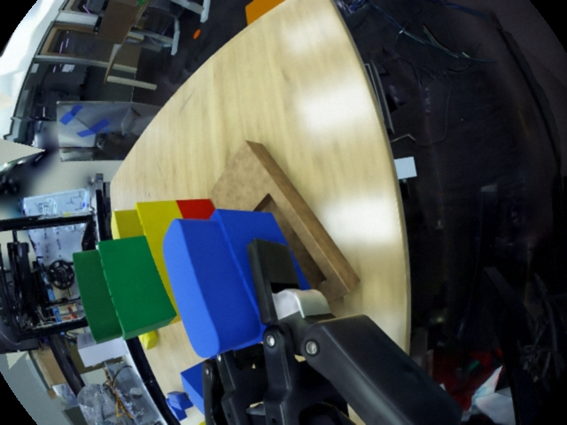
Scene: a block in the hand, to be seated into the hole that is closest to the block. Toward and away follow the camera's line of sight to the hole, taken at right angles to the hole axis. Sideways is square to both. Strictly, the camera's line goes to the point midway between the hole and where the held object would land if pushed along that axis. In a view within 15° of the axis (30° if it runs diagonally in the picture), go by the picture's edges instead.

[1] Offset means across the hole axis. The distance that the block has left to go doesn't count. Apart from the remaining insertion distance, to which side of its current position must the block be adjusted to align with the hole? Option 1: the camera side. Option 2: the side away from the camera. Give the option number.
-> 2
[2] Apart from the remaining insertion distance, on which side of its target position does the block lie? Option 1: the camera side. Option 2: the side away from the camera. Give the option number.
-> 1
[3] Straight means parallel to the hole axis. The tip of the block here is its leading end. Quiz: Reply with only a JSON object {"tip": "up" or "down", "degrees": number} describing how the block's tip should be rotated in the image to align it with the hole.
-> {"tip": "up", "degrees": 7.9}
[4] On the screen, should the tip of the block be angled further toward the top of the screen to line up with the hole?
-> Yes
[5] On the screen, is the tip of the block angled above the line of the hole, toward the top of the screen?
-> No
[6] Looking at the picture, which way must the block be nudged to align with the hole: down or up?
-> Up
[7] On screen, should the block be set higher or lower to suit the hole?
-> higher
